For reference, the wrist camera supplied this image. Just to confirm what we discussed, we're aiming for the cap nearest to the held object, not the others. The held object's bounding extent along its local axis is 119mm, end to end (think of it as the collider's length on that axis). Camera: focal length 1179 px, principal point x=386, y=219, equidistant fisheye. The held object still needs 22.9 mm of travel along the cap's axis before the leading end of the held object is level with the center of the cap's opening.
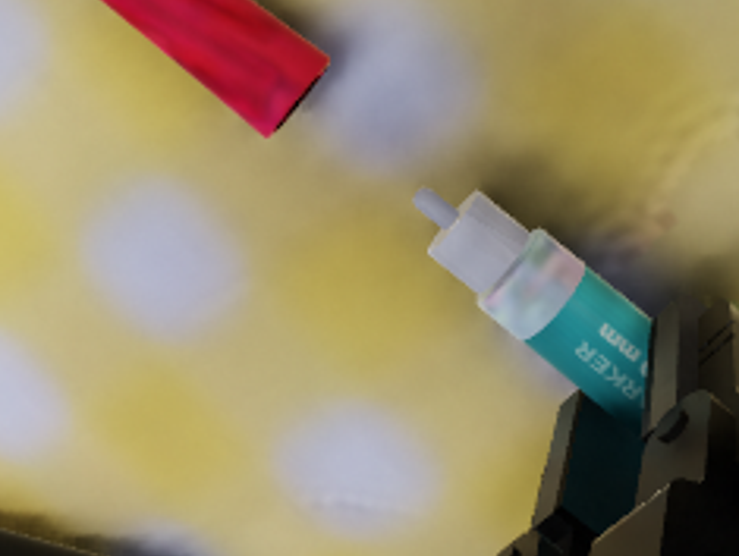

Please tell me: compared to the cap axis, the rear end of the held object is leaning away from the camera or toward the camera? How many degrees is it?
0 degrees
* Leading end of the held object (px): x=415, y=192
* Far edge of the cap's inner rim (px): x=301, y=101
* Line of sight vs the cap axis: 87 degrees
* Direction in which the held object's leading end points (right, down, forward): [-0.78, -0.62, -0.08]
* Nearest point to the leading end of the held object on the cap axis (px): x=414, y=189
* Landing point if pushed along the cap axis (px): x=297, y=99
